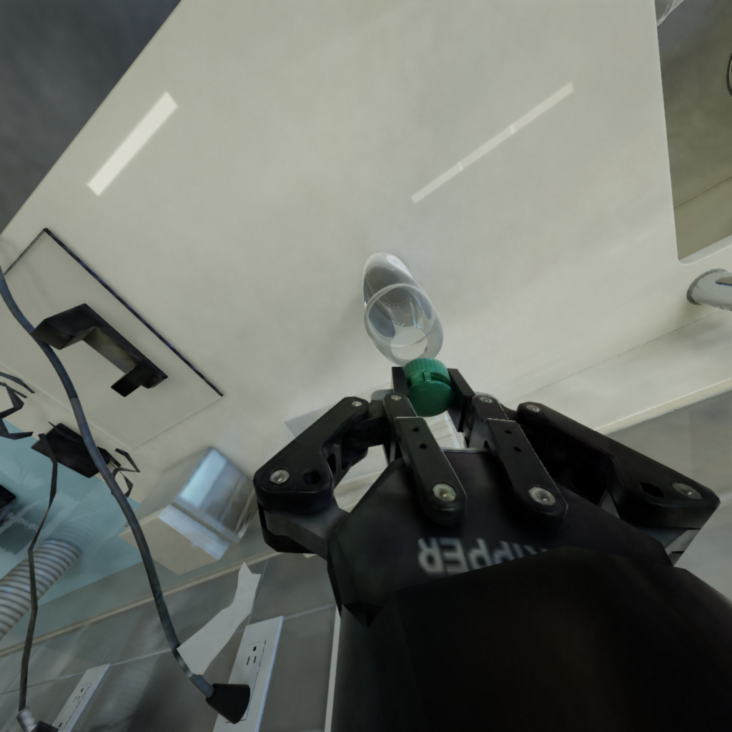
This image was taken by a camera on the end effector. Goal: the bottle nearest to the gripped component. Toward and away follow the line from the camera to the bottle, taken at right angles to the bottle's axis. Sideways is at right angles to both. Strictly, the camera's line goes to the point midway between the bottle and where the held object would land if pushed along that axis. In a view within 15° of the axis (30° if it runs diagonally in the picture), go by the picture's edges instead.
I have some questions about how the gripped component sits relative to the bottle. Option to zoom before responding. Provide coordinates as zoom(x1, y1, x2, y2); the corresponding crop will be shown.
zoom(350, 300, 490, 440)
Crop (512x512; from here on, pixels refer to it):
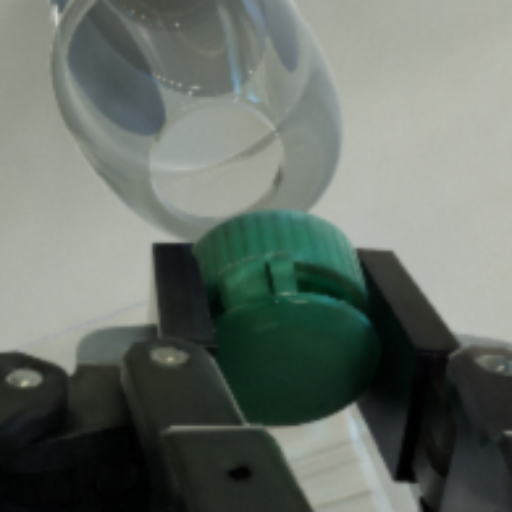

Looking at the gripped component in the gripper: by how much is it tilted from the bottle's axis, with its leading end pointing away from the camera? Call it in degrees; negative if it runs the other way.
-10

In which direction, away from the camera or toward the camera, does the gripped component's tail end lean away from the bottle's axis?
away

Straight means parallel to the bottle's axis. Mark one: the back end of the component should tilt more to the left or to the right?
right

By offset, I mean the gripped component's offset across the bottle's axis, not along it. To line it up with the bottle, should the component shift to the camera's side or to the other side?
the camera's side

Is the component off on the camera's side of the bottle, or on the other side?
the other side
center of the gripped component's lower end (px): (267, 278)
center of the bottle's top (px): (214, 159)
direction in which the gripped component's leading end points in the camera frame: [0.03, -0.63, 0.77]
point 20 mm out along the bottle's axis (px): (229, 209)
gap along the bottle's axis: 18.9 mm
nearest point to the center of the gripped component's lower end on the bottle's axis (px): (228, 206)
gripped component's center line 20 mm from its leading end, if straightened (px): (289, 346)
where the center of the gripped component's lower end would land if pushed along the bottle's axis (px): (250, 226)
